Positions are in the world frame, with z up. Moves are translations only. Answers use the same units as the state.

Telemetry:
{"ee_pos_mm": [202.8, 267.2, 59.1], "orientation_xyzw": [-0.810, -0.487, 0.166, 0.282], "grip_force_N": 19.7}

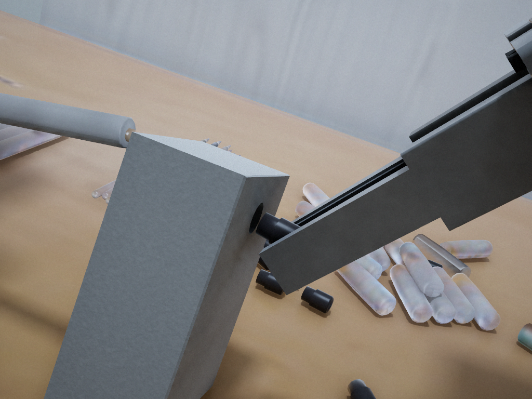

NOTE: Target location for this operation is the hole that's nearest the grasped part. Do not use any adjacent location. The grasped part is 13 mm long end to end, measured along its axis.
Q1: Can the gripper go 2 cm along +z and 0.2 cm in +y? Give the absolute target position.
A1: [202.8, 269.2, 79.1]
